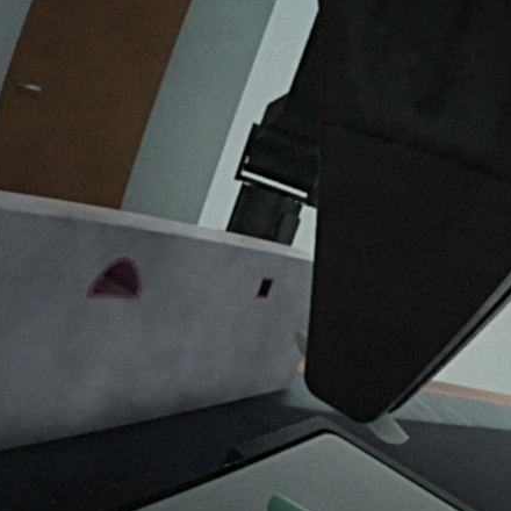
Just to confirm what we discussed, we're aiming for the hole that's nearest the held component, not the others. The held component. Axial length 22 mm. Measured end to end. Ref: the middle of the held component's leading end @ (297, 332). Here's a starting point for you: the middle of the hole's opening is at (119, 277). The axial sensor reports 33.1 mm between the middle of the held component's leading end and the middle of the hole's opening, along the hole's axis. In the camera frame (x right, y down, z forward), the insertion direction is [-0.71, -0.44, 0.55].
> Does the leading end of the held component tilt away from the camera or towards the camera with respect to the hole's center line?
towards
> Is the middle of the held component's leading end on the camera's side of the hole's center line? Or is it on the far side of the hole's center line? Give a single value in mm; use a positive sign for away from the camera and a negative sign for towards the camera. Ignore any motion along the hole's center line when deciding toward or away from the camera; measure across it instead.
+4
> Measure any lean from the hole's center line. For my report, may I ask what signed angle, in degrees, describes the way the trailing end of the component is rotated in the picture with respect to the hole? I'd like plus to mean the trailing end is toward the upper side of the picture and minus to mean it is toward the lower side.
-15°
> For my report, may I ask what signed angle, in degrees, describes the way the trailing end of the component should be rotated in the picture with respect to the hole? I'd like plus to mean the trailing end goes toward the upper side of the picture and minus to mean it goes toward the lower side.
+15°
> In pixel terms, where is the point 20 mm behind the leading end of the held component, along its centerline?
(395, 431)
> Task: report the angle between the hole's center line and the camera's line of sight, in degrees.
45°
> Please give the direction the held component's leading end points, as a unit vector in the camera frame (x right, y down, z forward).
[-0.60, -0.67, 0.45]
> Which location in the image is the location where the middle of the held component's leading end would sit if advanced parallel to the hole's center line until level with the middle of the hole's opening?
(147, 255)
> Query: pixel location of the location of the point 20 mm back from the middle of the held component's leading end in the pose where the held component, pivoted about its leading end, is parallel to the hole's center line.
(417, 398)
